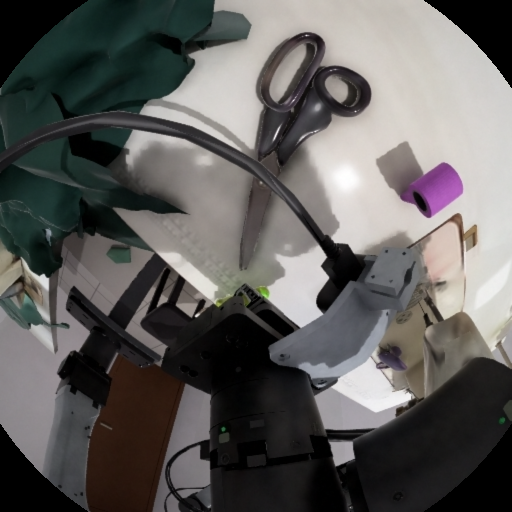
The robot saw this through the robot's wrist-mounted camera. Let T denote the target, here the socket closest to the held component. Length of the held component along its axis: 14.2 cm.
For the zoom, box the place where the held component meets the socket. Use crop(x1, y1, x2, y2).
crop(210, 140, 460, 390)
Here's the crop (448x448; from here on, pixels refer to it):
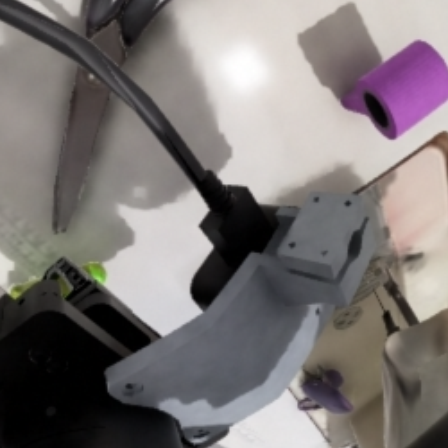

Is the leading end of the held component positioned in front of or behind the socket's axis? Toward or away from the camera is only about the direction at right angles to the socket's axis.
behind

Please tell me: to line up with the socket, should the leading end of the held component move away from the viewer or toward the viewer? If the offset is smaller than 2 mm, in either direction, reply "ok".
toward

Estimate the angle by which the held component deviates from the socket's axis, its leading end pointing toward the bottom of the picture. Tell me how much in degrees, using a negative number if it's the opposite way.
9

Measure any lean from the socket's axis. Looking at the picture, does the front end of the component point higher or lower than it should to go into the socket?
lower

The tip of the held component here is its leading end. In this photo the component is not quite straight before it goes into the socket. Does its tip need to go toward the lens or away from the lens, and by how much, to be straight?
Away from the lens, 15°

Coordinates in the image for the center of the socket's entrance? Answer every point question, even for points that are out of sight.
(376, 110)

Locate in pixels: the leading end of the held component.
(102, 272)

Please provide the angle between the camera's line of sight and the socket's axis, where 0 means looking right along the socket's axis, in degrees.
69°

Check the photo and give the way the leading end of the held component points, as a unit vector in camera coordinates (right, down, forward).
[0.68, -0.34, -0.65]

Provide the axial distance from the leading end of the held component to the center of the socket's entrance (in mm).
141.4 mm

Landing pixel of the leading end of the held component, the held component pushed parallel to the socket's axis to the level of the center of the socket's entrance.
(369, 107)

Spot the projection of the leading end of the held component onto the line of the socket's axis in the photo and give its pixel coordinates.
(100, 279)
